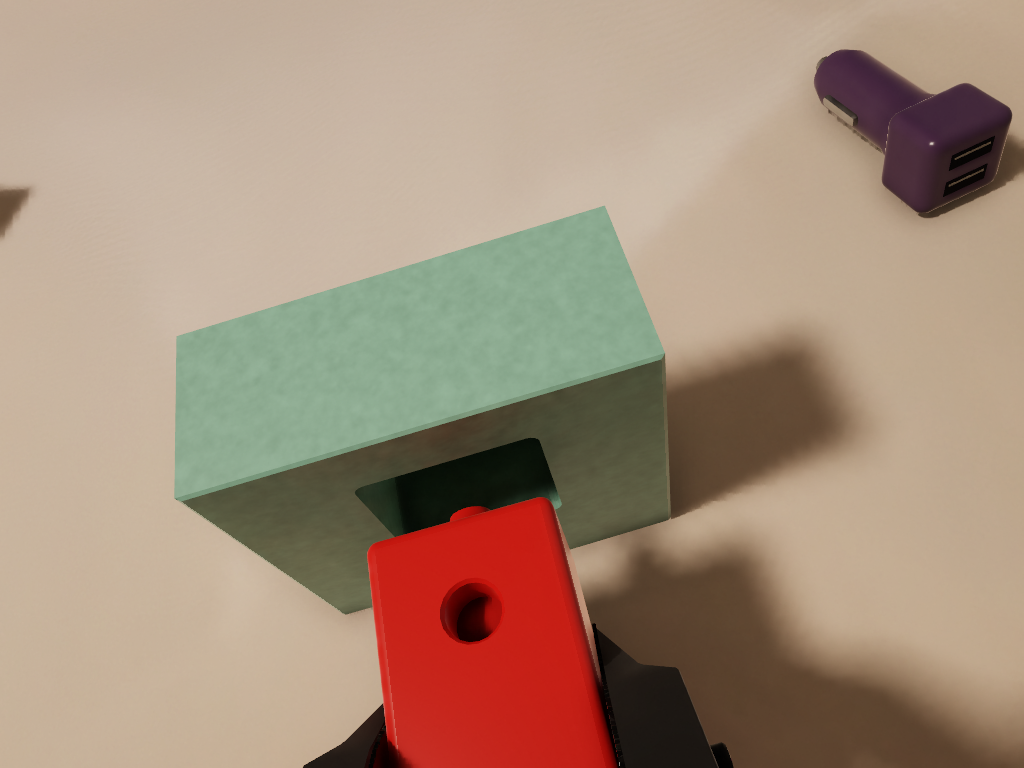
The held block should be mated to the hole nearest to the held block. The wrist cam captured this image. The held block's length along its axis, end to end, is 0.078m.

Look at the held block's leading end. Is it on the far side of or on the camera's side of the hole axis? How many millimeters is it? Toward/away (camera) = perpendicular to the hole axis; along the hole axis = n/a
Camera's side, 2 mm
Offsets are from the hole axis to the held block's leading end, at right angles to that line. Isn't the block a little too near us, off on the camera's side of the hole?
Yes
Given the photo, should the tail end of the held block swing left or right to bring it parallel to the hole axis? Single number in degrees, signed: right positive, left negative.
1
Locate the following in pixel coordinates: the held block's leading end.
(469, 511)
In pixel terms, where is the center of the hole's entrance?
(466, 499)
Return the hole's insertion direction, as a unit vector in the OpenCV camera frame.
[-0.22, -0.82, 0.53]
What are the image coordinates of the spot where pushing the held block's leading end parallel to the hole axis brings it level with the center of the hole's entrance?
(466, 494)
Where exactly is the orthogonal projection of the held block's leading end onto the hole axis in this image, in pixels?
(470, 516)
